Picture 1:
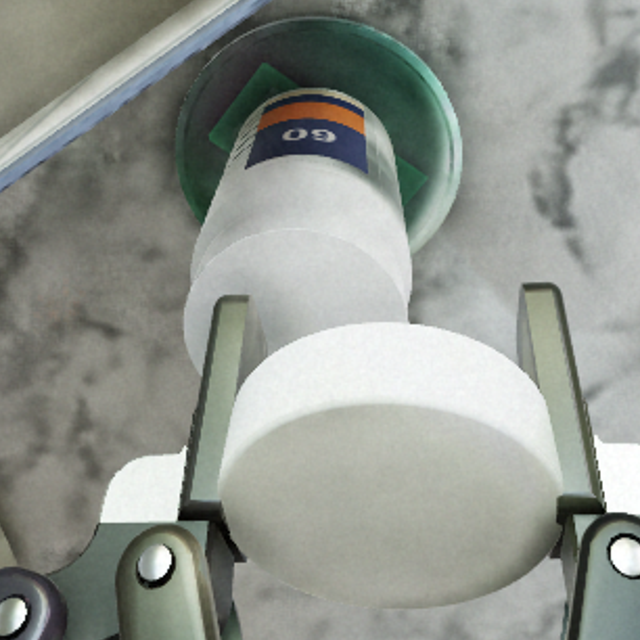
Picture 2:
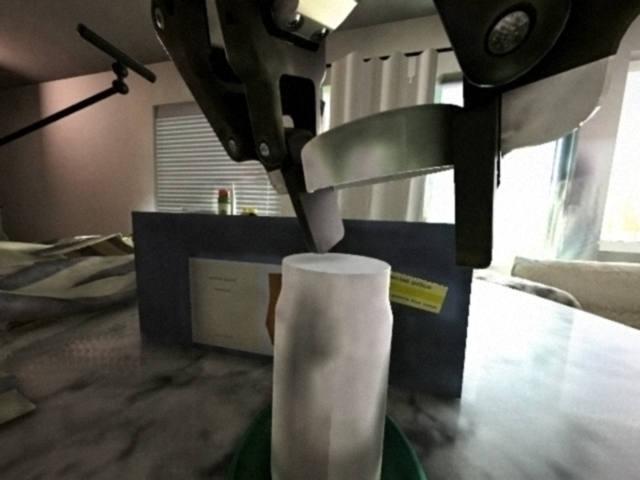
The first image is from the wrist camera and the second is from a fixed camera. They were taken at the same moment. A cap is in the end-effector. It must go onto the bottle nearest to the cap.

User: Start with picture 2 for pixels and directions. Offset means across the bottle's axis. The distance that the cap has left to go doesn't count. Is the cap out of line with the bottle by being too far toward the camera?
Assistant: Yes
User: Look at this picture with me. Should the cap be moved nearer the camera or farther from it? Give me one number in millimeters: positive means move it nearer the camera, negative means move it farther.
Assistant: -8.9 mm
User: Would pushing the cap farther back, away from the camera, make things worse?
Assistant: No
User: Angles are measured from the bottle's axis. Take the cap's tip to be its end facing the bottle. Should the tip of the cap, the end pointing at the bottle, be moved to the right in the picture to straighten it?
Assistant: No
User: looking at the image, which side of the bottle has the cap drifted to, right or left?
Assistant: right
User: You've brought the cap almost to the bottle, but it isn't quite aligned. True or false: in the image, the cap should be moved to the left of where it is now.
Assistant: True
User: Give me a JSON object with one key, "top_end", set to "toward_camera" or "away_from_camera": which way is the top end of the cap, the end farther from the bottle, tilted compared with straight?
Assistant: {"top_end": "toward_camera"}
